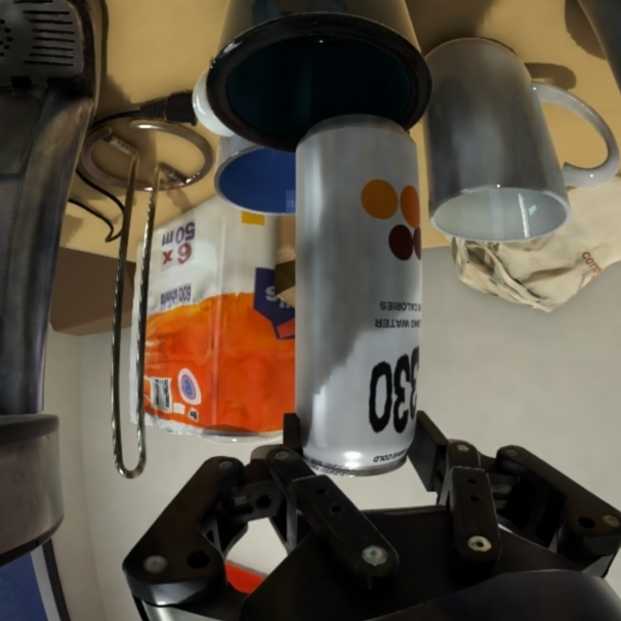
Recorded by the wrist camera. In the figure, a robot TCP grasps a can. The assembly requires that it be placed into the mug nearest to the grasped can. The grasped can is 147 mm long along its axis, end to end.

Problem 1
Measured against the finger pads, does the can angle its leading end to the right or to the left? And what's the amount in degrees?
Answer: left, 1 deg

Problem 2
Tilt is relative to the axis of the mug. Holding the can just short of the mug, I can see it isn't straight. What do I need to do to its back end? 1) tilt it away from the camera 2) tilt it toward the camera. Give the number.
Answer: 2

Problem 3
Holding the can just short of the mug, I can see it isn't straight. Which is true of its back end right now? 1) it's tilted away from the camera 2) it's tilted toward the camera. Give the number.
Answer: 1

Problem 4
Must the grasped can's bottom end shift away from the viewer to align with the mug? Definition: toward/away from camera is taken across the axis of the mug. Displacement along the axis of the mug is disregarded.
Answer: no

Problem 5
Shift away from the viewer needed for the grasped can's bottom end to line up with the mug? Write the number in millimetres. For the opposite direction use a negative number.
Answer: -8

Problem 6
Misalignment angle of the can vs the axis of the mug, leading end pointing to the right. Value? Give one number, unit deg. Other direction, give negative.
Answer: 0

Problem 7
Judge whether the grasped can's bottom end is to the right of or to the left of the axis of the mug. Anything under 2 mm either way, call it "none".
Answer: right

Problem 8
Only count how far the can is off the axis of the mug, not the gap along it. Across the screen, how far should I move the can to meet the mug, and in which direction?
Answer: 16 mm to the left
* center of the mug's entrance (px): [318, 99]
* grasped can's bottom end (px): [355, 137]
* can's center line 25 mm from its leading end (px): [358, 185]
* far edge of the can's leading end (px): [354, 156]
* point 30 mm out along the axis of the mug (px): [319, 149]
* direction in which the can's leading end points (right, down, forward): [-0.01, -0.99, -0.16]
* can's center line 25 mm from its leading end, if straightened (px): [358, 182]
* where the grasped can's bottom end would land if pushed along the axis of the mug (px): [353, 108]
